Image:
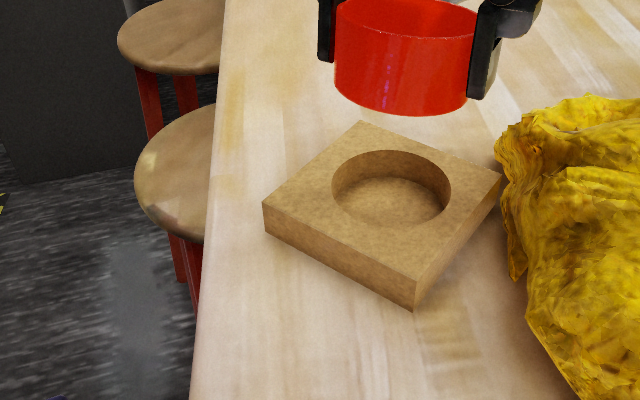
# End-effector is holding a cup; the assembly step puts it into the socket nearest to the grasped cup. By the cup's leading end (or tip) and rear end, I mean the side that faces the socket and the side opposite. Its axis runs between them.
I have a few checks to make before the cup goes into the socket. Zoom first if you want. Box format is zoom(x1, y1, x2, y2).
zoom(210, 0, 530, 320)
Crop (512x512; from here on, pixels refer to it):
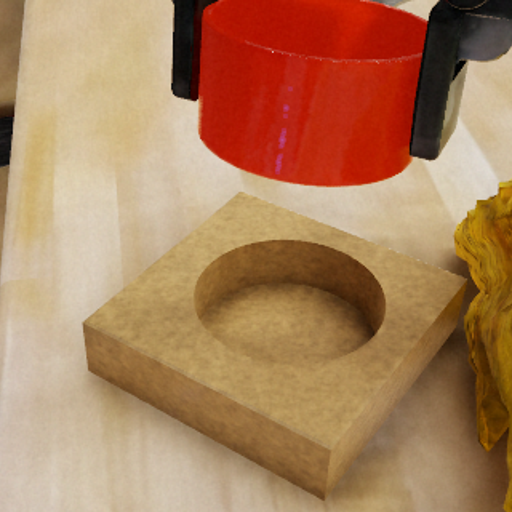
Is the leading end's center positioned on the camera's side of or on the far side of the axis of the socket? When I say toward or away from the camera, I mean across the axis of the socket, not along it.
Camera's side
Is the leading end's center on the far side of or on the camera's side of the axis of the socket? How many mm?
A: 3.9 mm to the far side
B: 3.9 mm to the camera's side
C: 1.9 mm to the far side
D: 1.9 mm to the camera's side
B
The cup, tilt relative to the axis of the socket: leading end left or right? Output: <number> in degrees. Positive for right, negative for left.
-4
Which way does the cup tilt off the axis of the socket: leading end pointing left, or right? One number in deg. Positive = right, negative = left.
-4
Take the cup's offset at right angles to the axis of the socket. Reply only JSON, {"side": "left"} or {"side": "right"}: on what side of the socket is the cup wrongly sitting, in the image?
{"side": "right"}
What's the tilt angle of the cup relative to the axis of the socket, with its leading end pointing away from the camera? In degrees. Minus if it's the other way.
-9
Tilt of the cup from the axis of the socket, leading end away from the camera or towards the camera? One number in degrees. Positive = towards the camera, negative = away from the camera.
9
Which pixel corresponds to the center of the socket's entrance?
[288, 297]
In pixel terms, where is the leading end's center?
[304, 142]
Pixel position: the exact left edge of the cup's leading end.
[198, 130]
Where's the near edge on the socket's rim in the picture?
[283, 364]
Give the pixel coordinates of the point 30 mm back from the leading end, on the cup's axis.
[321, 34]
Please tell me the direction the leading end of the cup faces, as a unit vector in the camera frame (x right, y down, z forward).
[-0.07, 0.83, 0.55]
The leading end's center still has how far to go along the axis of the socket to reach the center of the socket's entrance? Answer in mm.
60.1 mm
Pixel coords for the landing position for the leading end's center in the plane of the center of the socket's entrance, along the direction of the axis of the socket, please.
[291, 305]
